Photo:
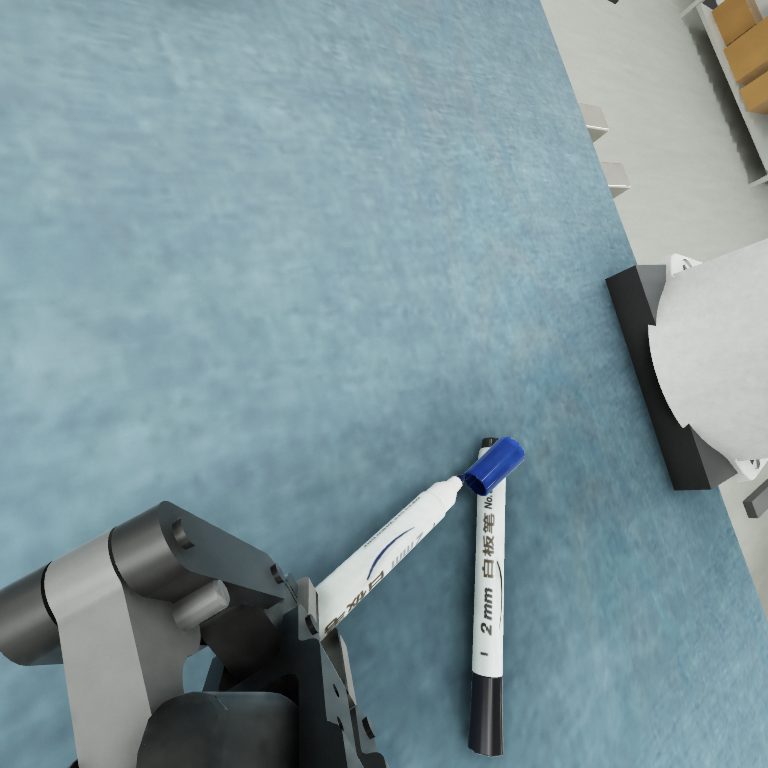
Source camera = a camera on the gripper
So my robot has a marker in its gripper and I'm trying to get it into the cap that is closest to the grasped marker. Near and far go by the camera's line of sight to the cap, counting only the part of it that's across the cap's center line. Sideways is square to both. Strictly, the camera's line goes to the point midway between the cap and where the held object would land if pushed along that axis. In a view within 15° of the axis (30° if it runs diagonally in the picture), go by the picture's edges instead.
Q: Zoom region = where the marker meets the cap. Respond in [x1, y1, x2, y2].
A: [390, 440, 490, 540]
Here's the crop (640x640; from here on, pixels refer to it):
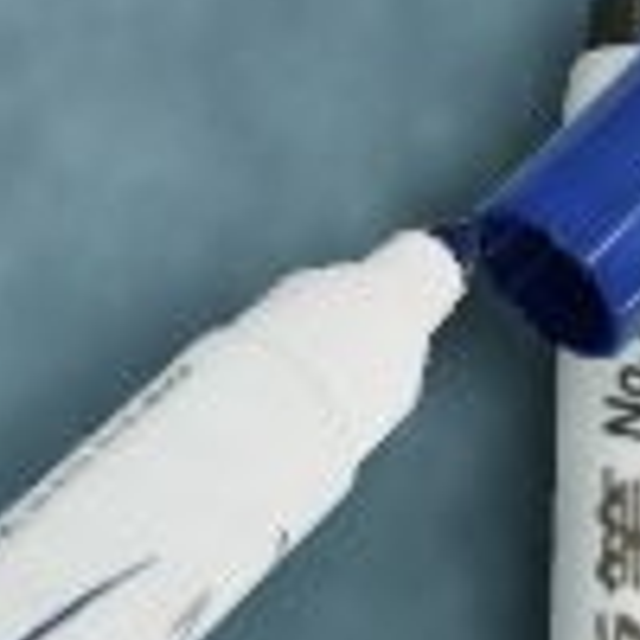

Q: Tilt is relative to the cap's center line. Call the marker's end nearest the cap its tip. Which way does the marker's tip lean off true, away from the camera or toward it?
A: Away

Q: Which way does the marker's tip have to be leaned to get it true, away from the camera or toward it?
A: Toward

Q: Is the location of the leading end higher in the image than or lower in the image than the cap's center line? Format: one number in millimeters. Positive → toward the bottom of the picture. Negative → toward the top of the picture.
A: -7
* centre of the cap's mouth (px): [544, 284]
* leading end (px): [468, 228]
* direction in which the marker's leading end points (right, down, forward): [0.65, -0.38, 0.66]
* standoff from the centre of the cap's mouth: 2 mm
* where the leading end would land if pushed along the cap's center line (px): [488, 210]
